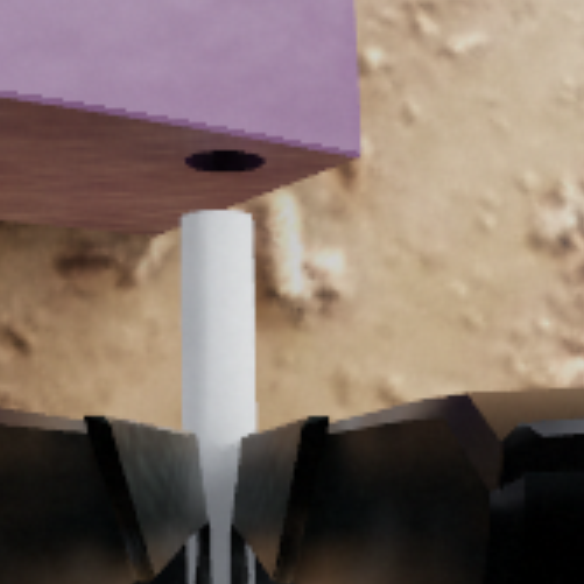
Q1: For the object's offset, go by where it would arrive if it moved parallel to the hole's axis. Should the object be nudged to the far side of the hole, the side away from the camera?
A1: Yes
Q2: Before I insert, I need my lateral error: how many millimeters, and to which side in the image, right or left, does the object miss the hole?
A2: 0.9 mm, left
